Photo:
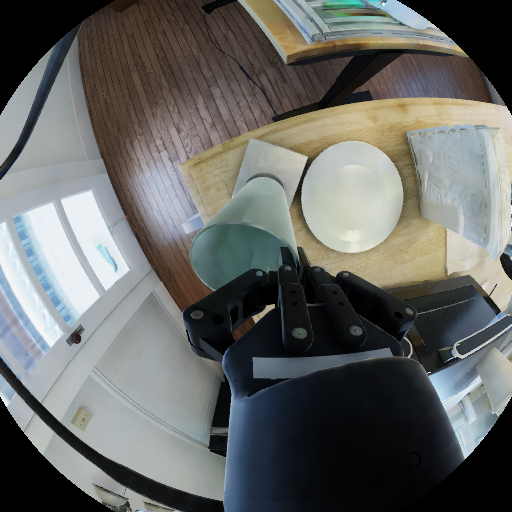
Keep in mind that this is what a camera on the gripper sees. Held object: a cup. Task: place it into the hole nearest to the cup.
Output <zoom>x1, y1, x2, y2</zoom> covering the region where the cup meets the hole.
<zoom>200, 150, 350, 300</zoom>
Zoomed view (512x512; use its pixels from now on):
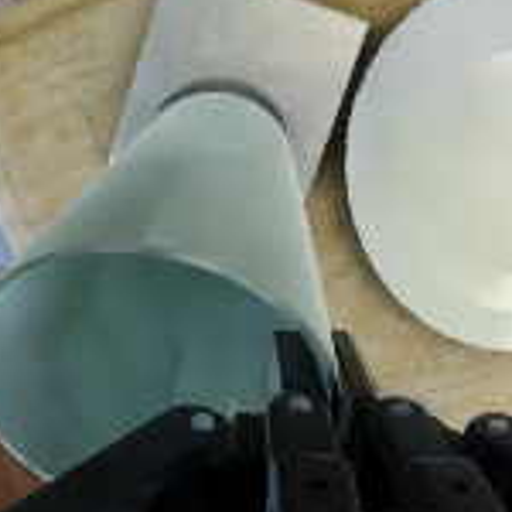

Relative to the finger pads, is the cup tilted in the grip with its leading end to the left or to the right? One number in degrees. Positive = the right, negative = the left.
8

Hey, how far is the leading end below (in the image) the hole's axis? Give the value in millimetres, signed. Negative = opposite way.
1.4

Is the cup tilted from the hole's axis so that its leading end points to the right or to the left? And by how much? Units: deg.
right, 5°

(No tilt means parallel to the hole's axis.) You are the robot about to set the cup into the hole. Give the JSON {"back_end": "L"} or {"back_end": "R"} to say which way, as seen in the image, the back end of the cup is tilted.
{"back_end": "L"}

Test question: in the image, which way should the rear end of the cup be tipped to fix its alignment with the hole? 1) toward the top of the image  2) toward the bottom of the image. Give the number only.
1

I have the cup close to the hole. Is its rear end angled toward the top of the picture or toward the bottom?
Bottom
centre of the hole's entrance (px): (218, 149)
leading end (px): (218, 160)
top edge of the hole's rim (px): (218, 77)
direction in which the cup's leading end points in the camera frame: [0.16, -0.67, 0.73]
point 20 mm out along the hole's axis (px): (216, 156)

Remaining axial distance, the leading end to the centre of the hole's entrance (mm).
Unclear when looking along the axis: roughly 0 to 24 mm. A look from the side would settle it.
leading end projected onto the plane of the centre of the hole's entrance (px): (220, 153)
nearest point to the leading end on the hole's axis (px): (216, 156)
